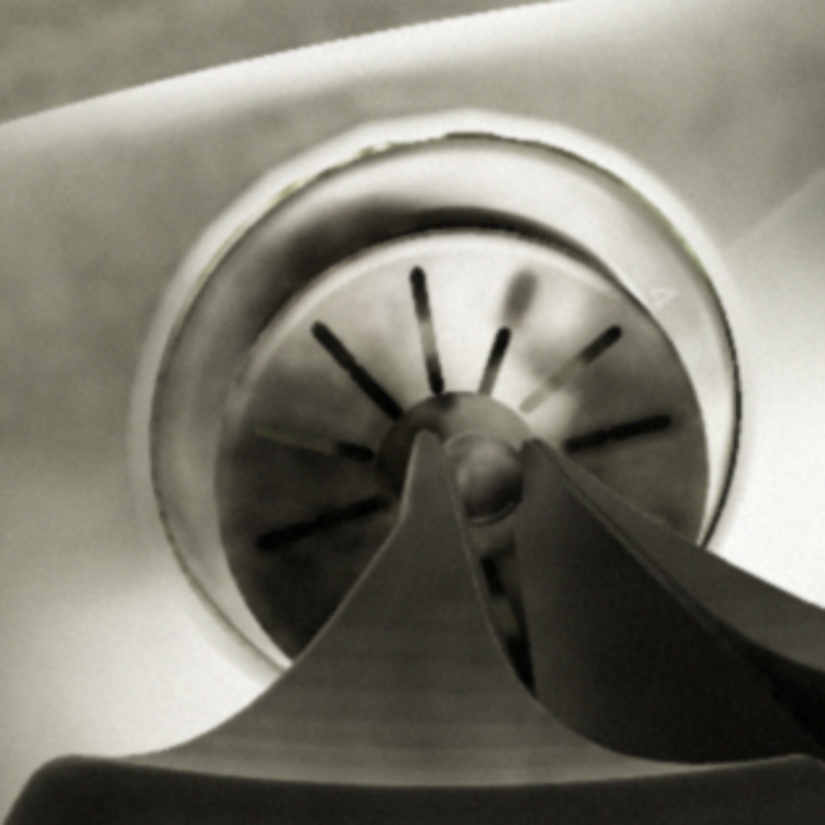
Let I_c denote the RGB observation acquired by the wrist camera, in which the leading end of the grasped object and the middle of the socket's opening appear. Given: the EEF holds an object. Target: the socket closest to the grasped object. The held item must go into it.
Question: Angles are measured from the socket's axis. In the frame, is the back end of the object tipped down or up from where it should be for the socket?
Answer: up

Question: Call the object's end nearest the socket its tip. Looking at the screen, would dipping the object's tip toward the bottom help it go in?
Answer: No

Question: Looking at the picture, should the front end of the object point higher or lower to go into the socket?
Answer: higher

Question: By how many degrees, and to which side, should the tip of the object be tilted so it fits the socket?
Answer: 2.8° to the left

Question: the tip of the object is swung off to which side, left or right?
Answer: right

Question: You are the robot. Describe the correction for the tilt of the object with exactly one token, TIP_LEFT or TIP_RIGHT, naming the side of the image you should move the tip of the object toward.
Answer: TIP_LEFT

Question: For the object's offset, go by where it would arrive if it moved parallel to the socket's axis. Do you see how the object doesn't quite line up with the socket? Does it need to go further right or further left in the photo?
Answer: It needs to go further right.

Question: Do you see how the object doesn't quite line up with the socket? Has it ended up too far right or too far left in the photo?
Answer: It's ended up too far left.

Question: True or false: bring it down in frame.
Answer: False

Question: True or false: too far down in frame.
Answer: True
